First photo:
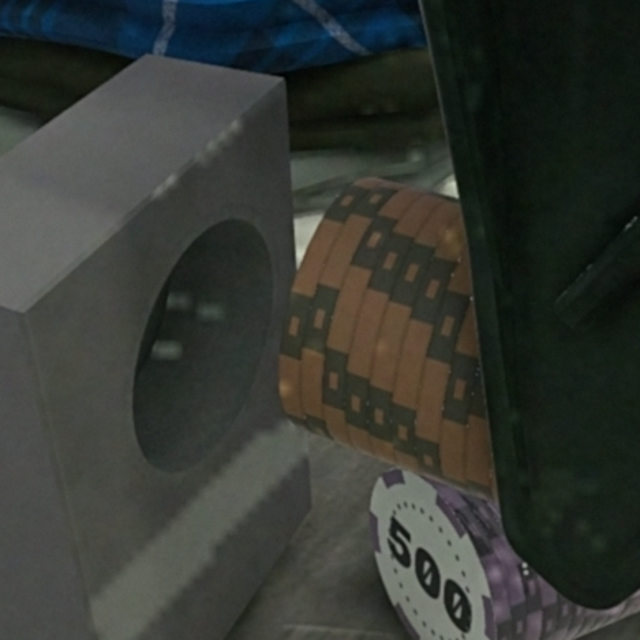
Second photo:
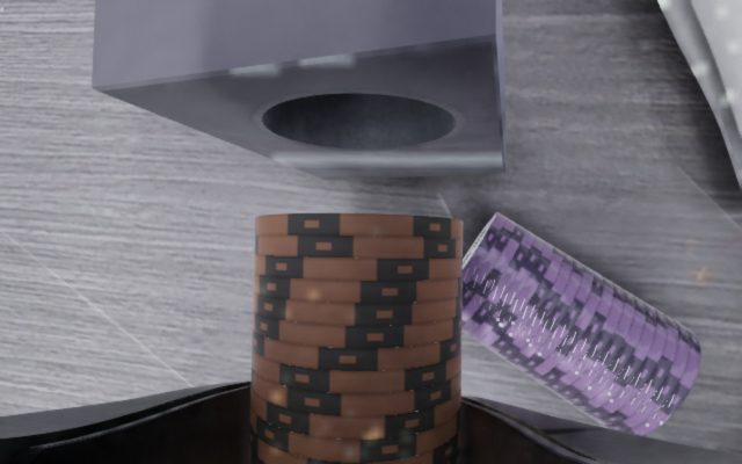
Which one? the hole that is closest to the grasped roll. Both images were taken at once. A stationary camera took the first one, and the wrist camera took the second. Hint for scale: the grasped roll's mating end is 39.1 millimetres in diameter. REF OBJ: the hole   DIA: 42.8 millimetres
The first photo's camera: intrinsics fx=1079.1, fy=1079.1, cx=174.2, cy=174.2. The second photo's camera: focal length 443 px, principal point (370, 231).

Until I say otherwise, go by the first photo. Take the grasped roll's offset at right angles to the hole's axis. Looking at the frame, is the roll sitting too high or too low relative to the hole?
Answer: Too high

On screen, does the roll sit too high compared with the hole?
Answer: Yes

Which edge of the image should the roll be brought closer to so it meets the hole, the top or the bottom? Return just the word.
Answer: bottom

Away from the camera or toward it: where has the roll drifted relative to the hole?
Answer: Toward it

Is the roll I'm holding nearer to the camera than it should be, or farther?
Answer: It's nearer than it should be.

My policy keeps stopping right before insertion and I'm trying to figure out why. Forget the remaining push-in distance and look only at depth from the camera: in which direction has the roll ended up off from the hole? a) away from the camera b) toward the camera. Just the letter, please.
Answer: b
